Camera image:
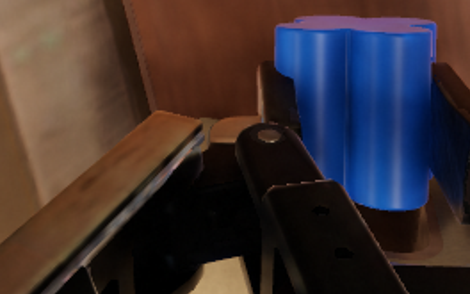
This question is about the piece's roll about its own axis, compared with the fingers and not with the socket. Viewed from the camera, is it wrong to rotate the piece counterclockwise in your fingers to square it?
No
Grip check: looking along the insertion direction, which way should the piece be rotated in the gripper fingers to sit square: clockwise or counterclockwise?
Counterclockwise
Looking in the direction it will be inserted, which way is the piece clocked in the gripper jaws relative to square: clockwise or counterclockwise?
Clockwise
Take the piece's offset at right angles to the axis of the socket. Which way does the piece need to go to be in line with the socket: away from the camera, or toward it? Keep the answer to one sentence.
It needs to go away from the camera.
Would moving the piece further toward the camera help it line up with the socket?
No
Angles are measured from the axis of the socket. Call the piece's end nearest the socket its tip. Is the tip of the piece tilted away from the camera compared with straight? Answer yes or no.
no
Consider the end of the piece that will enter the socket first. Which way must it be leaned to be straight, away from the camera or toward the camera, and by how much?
Away from the camera, 8°
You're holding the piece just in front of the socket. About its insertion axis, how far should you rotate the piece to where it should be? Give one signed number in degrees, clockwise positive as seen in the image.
-11°
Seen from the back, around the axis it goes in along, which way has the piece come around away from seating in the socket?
Clockwise
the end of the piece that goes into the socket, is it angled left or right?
right
